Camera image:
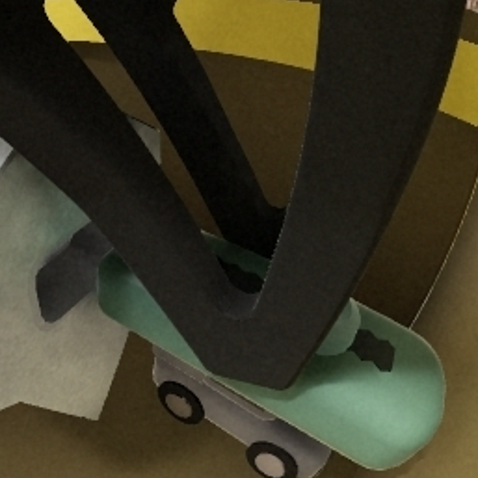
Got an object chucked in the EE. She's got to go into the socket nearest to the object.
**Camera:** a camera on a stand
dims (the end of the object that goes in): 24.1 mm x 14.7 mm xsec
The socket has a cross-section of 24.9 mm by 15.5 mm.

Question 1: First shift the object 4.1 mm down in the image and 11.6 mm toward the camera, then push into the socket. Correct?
Not yet. Tilt the object's rear end 3° up in the image and 2° toward the camera, pivoting on its leading end. Then make that move, and push it straight in.
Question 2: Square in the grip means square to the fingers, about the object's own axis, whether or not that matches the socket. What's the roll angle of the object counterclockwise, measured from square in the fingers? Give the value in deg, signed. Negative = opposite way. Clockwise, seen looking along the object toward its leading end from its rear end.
+2
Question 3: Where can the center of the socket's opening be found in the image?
[84, 263]
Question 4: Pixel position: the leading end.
[121, 256]
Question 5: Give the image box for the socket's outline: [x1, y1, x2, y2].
[35, 207, 123, 322]
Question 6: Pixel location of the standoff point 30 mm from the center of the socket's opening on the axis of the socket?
[235, 331]
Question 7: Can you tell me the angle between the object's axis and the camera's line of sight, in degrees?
64°
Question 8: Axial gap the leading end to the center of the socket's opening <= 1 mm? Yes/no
Yes
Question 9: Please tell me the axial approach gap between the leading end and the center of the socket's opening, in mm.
0.6 mm
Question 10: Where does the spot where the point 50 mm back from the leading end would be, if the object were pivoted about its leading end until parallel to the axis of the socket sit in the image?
[353, 358]
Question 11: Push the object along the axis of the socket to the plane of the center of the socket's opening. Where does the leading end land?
[119, 255]
